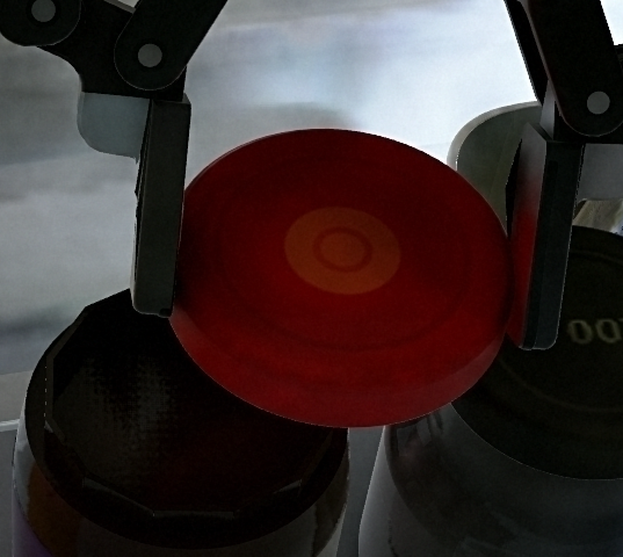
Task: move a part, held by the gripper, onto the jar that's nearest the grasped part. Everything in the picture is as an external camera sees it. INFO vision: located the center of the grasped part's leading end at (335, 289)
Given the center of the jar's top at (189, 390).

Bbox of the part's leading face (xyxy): [162, 163, 507, 429]
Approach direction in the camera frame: [-0.11, 0.64, 0.76]
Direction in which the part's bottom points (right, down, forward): [-0.10, 0.65, 0.75]
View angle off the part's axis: 41.2 degrees
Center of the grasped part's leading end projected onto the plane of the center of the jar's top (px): (315, 394)
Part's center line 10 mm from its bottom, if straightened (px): (342, 253)
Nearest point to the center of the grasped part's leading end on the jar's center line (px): (202, 284)
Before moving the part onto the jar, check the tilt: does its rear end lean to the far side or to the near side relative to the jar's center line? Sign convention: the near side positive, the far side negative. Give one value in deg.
-0.7
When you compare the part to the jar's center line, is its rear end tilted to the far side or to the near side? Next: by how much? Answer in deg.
Far side, 0.7 degrees
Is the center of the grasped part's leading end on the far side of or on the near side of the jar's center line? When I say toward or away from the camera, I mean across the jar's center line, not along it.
Far side
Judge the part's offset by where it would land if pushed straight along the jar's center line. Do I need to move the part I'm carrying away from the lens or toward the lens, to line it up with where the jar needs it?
I need to move it toward the lens.
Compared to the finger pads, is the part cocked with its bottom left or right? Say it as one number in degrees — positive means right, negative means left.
1.5
